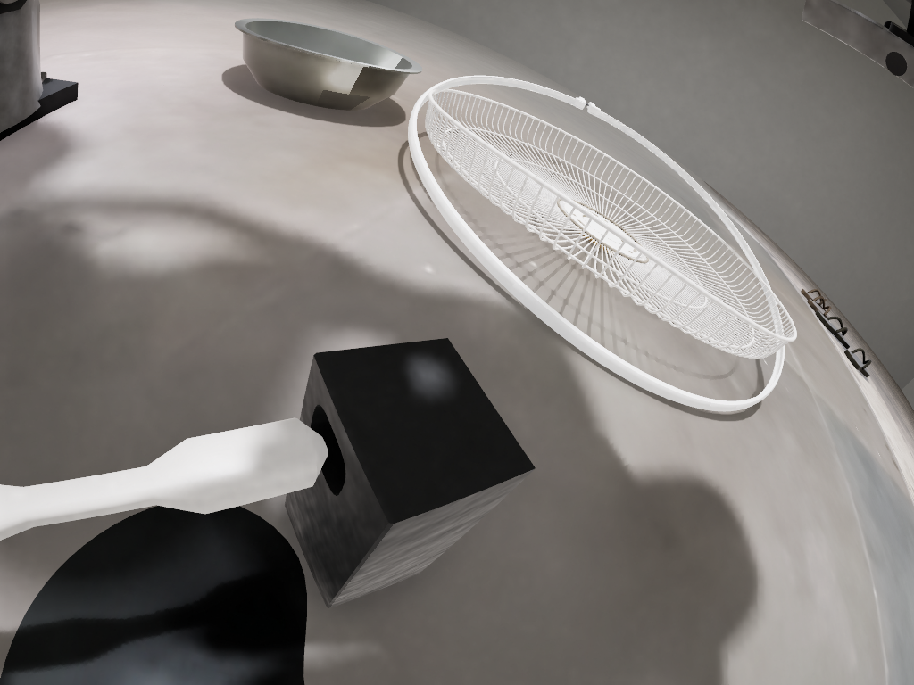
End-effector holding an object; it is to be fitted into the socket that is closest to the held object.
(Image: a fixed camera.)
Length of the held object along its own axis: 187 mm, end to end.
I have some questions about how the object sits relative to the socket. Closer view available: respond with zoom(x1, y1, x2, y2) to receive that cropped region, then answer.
zoom(110, 260, 450, 600)
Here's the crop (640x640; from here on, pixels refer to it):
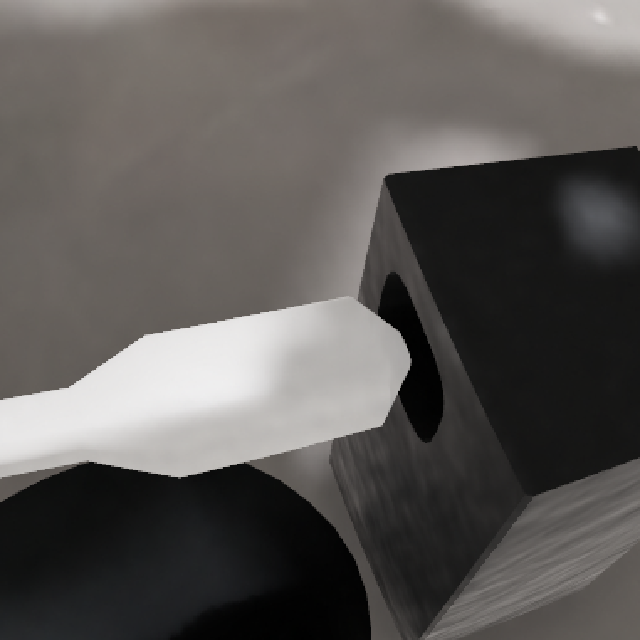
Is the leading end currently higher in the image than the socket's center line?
Yes
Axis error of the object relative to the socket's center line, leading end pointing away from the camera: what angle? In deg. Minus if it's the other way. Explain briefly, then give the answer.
If it were straight, the object would be seen about 73° from end-on
It's seen about 70° from end-on
Its back end leans 73 - 70 = 3° nearer to the camera, so its leading end points further from the camera
So: 3
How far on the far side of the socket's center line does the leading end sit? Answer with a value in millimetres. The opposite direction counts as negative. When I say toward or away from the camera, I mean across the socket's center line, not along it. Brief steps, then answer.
Leading end at x=400, y=352, socket at x=407, y=358
Gap along the axis ≈ 2.3 mm
Pushed straight in, it lands at x=422, y=348
Its miss has a component of 17.0 px nearer to the camera
Scale that way ≈ 3.06 px/mm
Offset = 17.0 / 3.06 = 5.6 mm
So: -5.6
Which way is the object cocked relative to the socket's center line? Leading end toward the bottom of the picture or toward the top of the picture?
Up
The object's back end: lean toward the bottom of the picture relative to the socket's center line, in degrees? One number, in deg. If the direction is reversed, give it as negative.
2
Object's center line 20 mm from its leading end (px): x=203, y=398
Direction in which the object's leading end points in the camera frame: [0.75, -0.11, 0.65]
